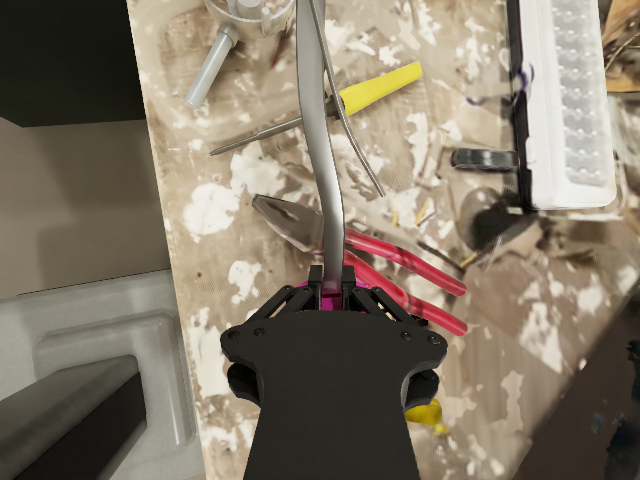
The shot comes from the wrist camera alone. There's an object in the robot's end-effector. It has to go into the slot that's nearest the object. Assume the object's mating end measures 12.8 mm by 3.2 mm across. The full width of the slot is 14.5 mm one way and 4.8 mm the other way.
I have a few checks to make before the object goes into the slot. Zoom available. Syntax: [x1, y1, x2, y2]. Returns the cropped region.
[280, 210, 380, 310]
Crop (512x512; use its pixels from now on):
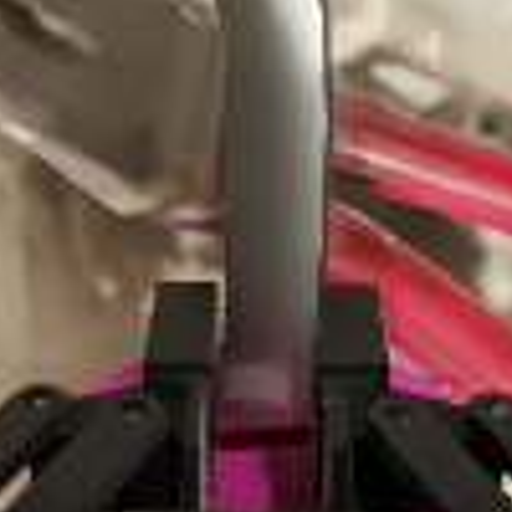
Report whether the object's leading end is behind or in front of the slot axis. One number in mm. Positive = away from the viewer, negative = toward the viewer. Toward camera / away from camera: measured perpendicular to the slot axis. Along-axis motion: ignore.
-4
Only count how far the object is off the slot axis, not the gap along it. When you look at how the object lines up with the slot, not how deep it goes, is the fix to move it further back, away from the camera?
Yes
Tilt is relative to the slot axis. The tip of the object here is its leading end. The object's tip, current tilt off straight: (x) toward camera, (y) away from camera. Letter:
y
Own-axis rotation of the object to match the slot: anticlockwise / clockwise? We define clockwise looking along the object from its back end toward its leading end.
anticlockwise
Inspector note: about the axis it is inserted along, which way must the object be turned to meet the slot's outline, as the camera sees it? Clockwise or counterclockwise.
counterclockwise
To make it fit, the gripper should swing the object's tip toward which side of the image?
Left
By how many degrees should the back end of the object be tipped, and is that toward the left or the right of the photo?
3°, toward the right.
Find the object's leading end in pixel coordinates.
(268, 416)
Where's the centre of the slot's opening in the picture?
(267, 437)
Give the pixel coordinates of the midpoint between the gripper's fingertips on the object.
(264, 337)
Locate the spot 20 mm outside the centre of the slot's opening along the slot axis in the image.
(268, 297)
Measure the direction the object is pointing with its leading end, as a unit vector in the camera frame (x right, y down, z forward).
[0.07, 0.89, 0.44]
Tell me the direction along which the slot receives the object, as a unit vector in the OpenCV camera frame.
[0.01, 0.94, 0.33]
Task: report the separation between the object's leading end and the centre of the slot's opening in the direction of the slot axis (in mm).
5
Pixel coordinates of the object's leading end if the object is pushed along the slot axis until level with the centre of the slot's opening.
(268, 454)
